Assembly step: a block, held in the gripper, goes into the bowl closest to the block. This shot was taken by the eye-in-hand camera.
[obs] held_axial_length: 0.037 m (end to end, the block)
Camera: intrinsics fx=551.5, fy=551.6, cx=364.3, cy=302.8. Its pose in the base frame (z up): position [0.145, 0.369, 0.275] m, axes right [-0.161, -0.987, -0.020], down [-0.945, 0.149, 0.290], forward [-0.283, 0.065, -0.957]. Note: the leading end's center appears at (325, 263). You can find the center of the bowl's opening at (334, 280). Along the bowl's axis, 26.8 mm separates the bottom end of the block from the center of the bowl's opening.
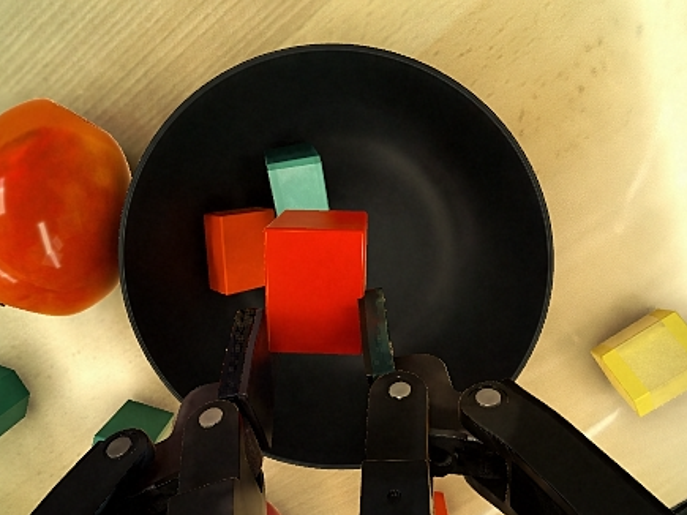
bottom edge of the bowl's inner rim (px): (337, 465)
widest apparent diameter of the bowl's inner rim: 425 px
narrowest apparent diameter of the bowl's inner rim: 410 px
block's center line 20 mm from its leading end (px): (320, 278)
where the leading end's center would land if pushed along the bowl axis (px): (331, 248)
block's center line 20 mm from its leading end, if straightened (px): (319, 277)

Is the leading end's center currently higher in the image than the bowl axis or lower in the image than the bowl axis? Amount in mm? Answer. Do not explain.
13.1 mm higher

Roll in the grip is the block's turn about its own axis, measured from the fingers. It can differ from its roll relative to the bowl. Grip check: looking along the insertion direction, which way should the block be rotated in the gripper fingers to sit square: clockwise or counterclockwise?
Counterclockwise

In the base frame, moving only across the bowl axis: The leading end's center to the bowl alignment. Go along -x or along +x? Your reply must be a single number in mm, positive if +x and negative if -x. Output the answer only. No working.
-13.1

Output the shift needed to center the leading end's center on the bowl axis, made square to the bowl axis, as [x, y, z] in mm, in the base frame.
[-13.1, 1.1, 0.0]

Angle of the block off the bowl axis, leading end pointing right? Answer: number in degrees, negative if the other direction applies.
-1

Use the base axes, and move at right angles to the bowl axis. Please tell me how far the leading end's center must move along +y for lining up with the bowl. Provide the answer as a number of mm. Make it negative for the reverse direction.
1.1
